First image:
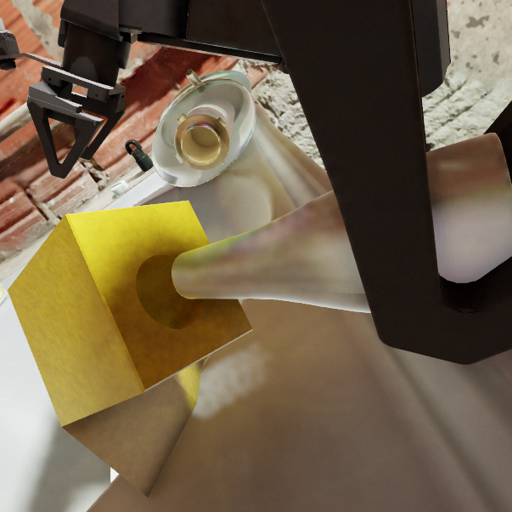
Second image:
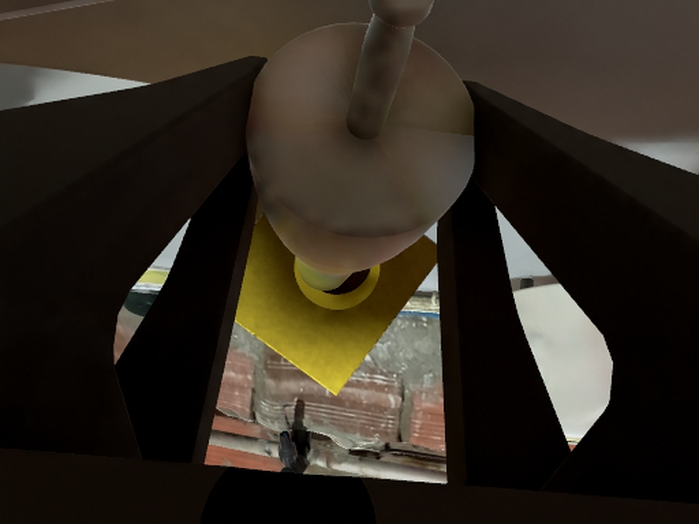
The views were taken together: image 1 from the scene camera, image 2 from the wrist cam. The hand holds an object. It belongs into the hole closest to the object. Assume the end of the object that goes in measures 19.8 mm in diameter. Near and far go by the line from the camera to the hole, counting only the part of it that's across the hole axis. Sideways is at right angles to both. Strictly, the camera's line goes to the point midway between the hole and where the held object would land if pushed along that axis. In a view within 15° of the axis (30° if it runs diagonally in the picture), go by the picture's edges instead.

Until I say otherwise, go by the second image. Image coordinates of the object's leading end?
[323, 266]
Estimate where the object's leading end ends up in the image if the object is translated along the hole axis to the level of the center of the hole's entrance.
[323, 265]
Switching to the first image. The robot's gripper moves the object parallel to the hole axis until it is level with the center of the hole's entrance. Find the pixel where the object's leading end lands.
[176, 282]
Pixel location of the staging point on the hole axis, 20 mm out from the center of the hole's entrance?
[219, 257]
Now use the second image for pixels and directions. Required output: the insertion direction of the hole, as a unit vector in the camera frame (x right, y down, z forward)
[-0.02, -0.06, 1.00]
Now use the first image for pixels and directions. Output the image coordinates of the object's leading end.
[186, 275]
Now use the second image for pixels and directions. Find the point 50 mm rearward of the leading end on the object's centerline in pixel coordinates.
[347, 183]
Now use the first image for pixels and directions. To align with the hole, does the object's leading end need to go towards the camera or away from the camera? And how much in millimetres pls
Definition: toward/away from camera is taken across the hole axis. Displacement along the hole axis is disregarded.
towards, 3 mm
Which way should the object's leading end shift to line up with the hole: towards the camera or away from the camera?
towards
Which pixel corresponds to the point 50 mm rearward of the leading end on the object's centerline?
[387, 242]
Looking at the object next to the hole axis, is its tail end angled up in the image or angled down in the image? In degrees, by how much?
down, 19.2°
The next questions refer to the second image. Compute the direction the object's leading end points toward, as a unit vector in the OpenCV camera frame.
[-0.11, 0.26, 0.96]
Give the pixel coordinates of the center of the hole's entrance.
[337, 267]
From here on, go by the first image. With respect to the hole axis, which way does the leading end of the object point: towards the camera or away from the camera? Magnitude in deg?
towards, 3.1°
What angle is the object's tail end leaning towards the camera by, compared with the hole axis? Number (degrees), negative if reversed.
-3.1
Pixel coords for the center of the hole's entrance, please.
[171, 290]
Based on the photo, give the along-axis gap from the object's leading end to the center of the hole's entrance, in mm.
5 mm
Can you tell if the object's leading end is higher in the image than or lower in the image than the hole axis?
higher
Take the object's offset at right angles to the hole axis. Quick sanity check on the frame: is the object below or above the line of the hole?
Above
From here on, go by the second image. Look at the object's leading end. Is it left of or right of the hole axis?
left
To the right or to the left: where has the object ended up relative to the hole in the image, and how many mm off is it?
To the left, 3 mm
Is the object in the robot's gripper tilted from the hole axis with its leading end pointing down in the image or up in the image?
down
